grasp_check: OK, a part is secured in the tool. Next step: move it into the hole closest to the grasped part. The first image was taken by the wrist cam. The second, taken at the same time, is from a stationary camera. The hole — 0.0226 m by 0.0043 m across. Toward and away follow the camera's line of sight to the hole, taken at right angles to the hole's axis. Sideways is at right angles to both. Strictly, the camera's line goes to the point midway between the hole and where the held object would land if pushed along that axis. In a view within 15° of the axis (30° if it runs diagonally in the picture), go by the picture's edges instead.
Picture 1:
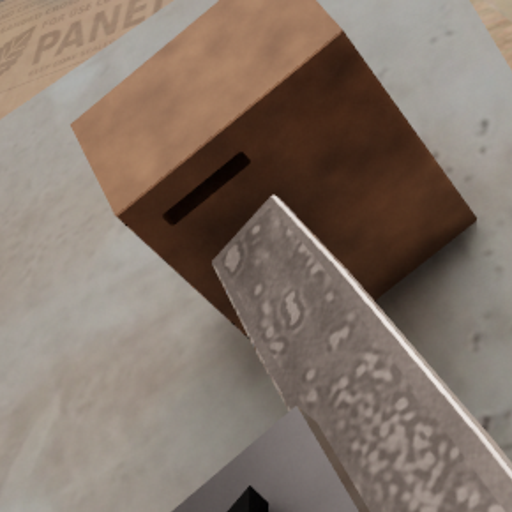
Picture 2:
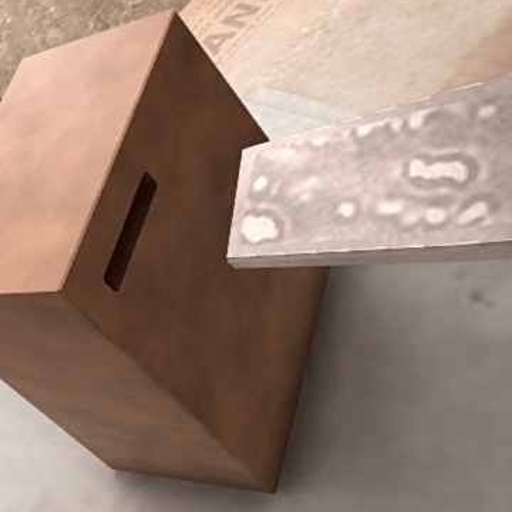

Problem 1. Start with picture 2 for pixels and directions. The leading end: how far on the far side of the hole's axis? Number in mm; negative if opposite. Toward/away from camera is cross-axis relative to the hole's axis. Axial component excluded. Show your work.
Picture 2: leading end at [239, 206], hole at [131, 230]
Picture 1: leading end at [246, 231], hole at [206, 189]
Let g be the gap along the axis, d the offset away from picture 2's camera, and s the offset downward in picture 2
s ≈ -1.7 mm
In picture 2 it looks 16.2 mm out along the axis: 0.8 g + 0.61 d = 16.2
In picture 1 it looks 2.4 mm across the axis (right is positive): 0.77 d - 0.64 s = 2.4
Solving: g = 19.0 mm, d = 1.7 mm
Answer: +1.7
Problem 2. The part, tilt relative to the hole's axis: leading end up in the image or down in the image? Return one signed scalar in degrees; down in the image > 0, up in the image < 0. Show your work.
Leading end at [239, 206]
20 mm back along its center line: [376, 184]
If it were straight, that would be at [375, 190]
The difference has a component of 6.0 px up in the image
At about 7.55 px/mm, that's 6.0 / 7.55 = 0.8 mm
Its tail end leans asin(0.8 / 20) = 2° that way, so its leading end points down in the image
Answer: +2
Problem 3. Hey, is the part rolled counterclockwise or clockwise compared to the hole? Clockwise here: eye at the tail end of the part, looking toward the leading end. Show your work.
Across its leading end, its midline runs from [231, 266] to [247, 150]
Matched to the hole, that would run from [225, 260] to [253, 156]
So it's rolled about 10° counterclockwise
Answer: counterclockwise
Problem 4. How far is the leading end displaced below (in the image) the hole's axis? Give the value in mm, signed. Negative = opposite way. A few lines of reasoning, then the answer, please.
Leading end at [239, 206], hole at [131, 230]
Gap along the axis ≈ 19.1 mm
Pushed straight in, it lands at [136, 219]
Its miss has a component of 10.3 px up in the image
Scale that way ≈ 6.03 px/mm
Offset = 10.3 / 6.03 = 1.7 mm
Answer: -1.7
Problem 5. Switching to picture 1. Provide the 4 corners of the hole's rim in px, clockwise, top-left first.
[160, 216], [241, 150], [252, 162], [172, 227]
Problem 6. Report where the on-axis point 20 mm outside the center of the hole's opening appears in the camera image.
[237, 240]
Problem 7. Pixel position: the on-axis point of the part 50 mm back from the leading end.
[350, 379]
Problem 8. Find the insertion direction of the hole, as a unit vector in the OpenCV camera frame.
[-0.39, -0.61, 0.70]
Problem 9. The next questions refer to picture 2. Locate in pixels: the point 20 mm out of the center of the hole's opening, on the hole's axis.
[240, 218]
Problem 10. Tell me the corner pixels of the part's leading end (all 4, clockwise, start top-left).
[242, 145], [252, 155], [236, 270], [225, 261]
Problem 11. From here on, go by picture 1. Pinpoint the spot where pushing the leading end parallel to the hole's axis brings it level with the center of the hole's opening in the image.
[215, 182]
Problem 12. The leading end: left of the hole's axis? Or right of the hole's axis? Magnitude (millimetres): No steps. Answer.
right, 2.4 mm
